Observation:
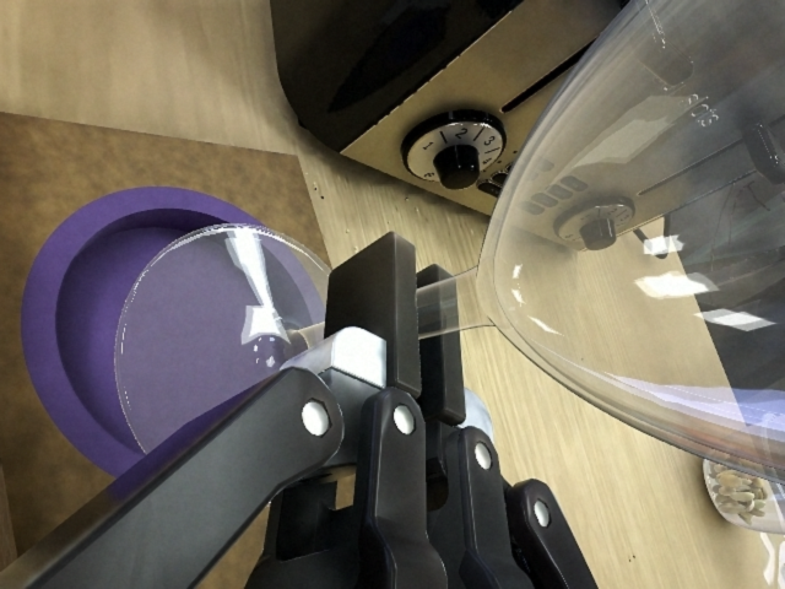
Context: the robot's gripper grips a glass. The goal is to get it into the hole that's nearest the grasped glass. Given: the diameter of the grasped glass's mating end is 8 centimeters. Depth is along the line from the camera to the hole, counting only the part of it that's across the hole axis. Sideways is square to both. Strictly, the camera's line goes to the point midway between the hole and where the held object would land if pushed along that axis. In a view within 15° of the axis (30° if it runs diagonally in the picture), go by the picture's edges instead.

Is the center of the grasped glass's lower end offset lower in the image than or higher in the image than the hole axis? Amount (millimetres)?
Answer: Lower, 15.5 mm
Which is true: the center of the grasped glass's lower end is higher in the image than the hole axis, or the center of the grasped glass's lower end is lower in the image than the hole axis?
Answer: Lower
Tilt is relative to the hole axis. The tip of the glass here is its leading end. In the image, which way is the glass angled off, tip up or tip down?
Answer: Tip up
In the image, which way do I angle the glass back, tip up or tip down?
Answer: Tip down
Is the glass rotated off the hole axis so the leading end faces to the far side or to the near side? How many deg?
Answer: Far side, 5 deg
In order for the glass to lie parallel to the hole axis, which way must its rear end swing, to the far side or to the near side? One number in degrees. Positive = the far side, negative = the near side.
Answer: 5
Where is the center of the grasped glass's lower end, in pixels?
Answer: (259, 359)
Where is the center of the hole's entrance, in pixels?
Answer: (206, 330)
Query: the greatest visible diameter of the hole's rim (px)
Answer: 279 px
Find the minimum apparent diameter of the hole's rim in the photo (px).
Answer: 242 px
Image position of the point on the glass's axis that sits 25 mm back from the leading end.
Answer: (312, 345)
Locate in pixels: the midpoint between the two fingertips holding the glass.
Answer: (394, 274)
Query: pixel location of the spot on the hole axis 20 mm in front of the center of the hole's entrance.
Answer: (239, 308)
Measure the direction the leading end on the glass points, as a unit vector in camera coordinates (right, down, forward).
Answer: [-0.69, 0.22, 0.69]
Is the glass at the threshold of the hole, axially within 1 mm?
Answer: No
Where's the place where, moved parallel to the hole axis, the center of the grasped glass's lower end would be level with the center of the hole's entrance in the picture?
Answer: (225, 378)
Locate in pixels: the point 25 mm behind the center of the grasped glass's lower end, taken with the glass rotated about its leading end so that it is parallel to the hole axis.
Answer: (310, 330)
